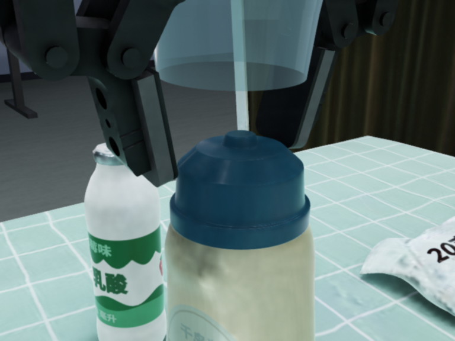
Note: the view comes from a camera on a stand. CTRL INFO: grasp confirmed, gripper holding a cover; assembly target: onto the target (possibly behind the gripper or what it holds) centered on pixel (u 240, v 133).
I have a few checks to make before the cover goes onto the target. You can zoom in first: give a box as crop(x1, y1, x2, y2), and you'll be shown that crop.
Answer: crop(100, 0, 330, 230)
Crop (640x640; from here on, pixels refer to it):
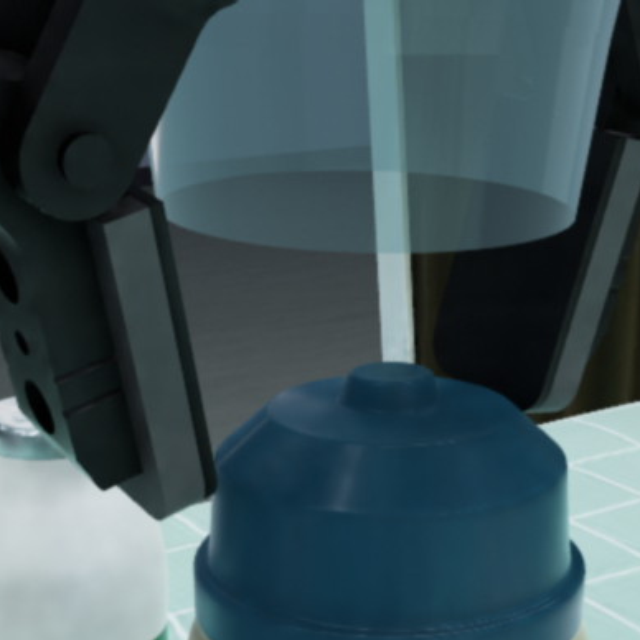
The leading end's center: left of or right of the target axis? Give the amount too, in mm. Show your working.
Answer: Leading end at (366, 206), target at (389, 371)
Gap along the axis ≈ 19.6 mm
Pushed straight on, it lands at (366, 371)
Its miss has a component of 22.6 px left
Scale that way ≈ 8.41 px/mm
Offset = 22.6 / 8.41 = 2.7 mm
Answer: left, 2.7 mm
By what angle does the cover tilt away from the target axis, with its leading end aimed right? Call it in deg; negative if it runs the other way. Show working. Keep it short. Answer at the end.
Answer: Leading end at (366, 206)
20 mm back along its center line: (370, 25)
If it were straight, that would be at (365, 24)
The difference has a component of 5.6 px right
At about 9.1 px/mm, that's 5.6 / 9.1 = 0.6 mm
Its back end leans asin(0.6 / 20) = 2° that way, so its leading end points left
Answer: -2
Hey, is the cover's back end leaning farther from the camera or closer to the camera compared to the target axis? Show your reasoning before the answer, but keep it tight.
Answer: If it were straight, the cover would be seen about 81° from end-on
It's seen about 79° from end-on
Its back end leans 81 - 79 = 2° closer to the camera, so its leading end points farther from the camera
Answer: closer
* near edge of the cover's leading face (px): (364, 254)
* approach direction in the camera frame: [0.01, 0.94, 0.33]
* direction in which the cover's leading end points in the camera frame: [-0.02, 0.93, 0.37]
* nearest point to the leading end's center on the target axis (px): (389, 206)
